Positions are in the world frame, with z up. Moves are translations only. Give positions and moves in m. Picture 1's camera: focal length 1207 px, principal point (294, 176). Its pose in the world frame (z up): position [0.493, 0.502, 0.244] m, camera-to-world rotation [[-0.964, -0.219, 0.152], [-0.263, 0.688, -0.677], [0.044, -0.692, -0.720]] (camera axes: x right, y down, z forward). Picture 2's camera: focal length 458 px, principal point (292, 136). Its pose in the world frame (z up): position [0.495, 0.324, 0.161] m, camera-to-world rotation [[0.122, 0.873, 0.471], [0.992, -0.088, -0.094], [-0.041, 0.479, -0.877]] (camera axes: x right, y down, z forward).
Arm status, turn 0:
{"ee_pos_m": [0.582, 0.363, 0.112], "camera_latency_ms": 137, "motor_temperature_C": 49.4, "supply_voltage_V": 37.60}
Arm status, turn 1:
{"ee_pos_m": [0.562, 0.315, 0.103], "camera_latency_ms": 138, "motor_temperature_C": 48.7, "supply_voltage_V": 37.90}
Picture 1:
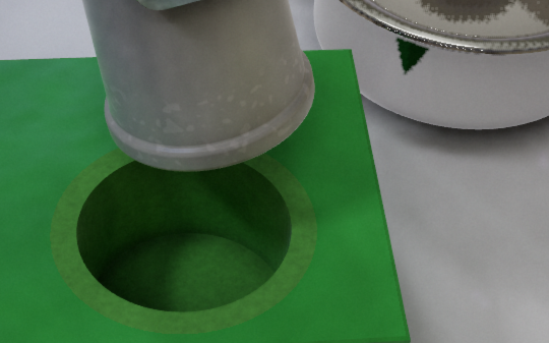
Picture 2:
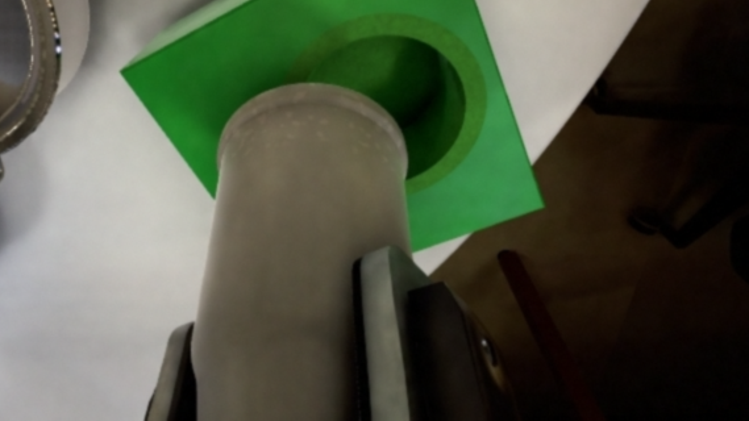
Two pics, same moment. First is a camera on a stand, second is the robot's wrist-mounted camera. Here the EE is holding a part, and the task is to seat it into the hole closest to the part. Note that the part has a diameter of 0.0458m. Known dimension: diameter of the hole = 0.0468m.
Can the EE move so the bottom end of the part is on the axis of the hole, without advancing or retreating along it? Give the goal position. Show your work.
Now at [0.562, 0.315, 0.103]
Move by [0.000, 0.019, 0.000]
x: 0.562 + 0.000 = 0.562
y: 0.315 + 0.019 = 0.334
z: 0.103 + 0.000 = 0.103
Answer: [0.562, 0.334, 0.103]
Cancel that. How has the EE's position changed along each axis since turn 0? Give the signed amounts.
[-0.020, -0.048, -0.009]
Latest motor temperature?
48.7 C
